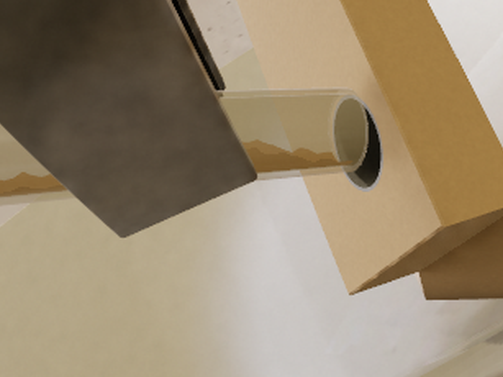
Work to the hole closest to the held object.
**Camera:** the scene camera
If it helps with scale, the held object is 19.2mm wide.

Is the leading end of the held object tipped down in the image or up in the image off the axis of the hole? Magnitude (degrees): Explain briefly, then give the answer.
Leading end at [347, 129]
50 mm back along its center line: [124, 144]
If it were straight, that would be at [128, 175]
The difference has a component of 31.5 px up in the image
At about 5.09 px/mm, that's 31.5 / 5.09 = 6.2 mm
Its tail end leans asin(6.2 / 50) = 7° that way, so its leading end points down in the image
=> Down, 7°
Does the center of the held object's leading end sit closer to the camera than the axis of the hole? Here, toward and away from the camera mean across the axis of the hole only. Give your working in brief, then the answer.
Leading end at [347, 129], hole at [356, 143]
Gap along the axis ≈ 6.4 mm
Pushed straight in, it lands at [371, 125]
Its miss has a component of 18.2 px closer to the camera
Scale that way ≈ 2.05 px/mm
Offset = 18.2 / 2.05 = 8.9 mm
=> Yes
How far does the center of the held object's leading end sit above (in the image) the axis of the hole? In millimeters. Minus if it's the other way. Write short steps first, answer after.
Leading end at [347, 129], hole at [356, 143]
Gap along the axis ≈ 6.4 mm
Pushed straight in, it lands at [371, 125]
Its miss has a component of 15.0 px up in the image
Scale that way ≈ 4.19 px/mm
Offset = 15.0 / 4.19 = 3.6 mm
=> 3.6
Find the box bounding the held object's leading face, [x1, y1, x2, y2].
[327, 87, 368, 172]
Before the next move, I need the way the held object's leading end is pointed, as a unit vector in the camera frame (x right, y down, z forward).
[0.85, -0.09, 0.53]
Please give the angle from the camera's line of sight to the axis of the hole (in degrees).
61°
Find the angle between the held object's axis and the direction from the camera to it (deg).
61°
